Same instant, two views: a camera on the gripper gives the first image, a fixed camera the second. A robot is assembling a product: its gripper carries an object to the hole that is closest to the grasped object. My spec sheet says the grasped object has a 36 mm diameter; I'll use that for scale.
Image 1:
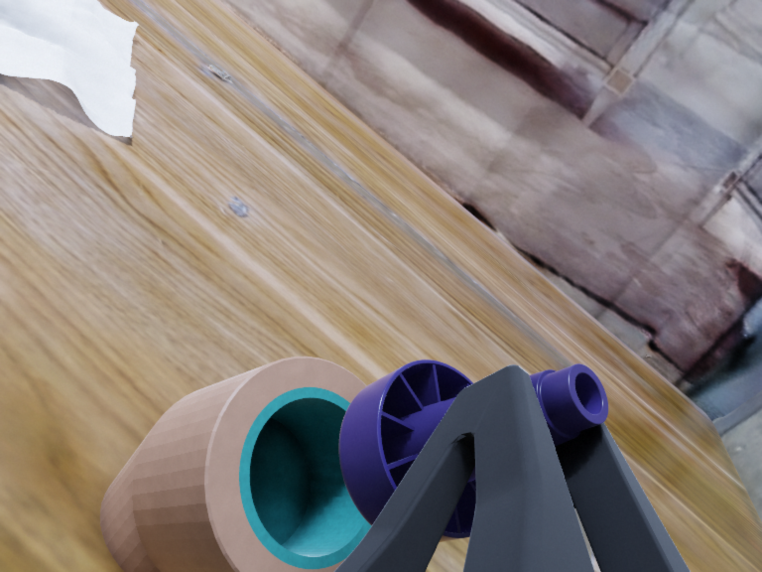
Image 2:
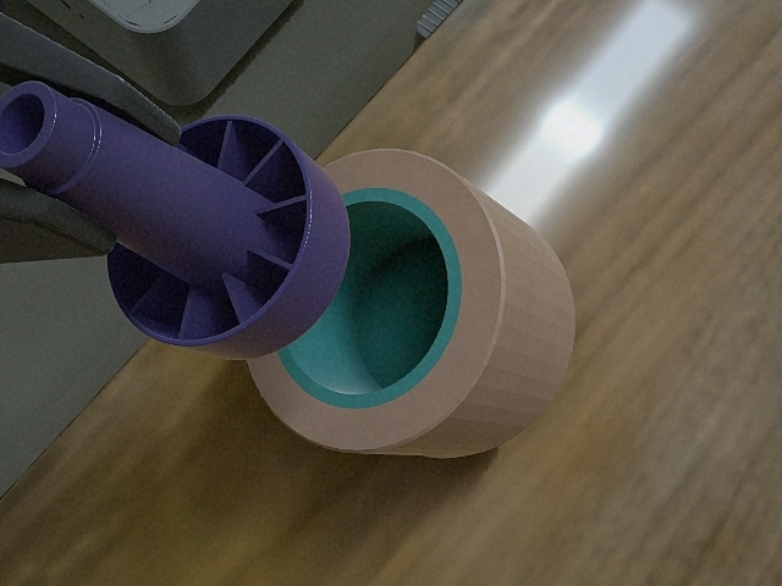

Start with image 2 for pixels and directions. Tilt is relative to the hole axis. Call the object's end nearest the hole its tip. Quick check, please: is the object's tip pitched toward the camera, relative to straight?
No
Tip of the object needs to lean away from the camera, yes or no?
No
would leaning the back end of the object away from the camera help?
yes
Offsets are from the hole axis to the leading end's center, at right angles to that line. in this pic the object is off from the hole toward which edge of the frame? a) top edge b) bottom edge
a
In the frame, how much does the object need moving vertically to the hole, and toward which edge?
0.7 mm, toward the bottom edge
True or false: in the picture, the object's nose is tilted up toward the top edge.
False
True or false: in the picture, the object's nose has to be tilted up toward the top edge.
True
